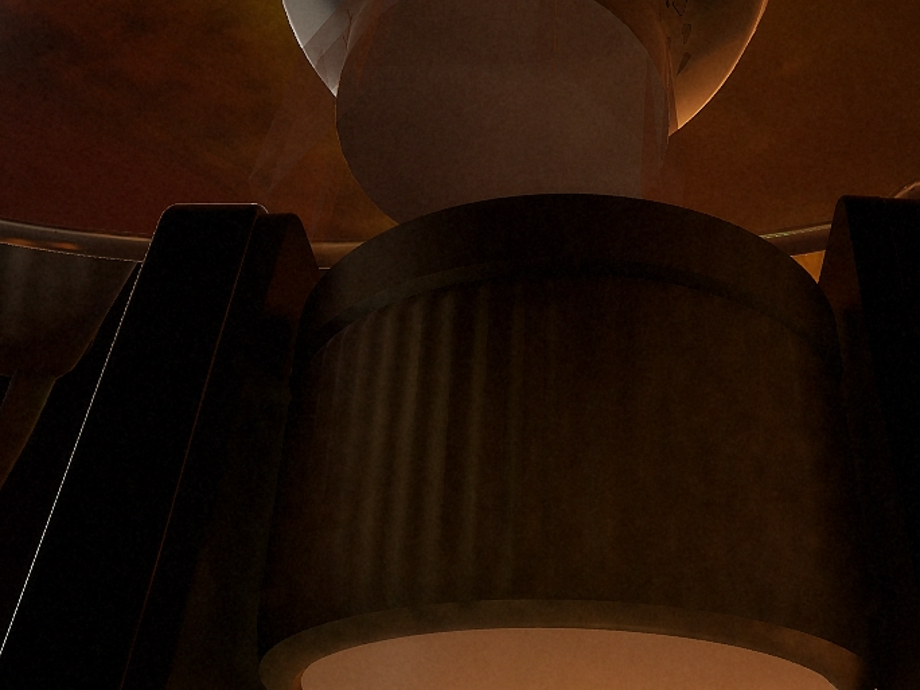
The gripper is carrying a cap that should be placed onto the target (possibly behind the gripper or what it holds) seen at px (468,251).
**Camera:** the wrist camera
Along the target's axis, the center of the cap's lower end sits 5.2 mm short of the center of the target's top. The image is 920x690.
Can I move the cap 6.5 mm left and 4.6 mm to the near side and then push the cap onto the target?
No. Swing the cap's rear end 12° to the near side, pivoting on its leading end. Then make that move, and guide it straight on.
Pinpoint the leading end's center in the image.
(562, 369)
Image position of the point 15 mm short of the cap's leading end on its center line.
(561, 608)
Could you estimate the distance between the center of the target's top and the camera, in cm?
6.3 cm
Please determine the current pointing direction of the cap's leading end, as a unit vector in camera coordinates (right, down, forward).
[0.04, -0.82, 0.56]
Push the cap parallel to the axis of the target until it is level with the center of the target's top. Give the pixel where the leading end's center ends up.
(564, 312)
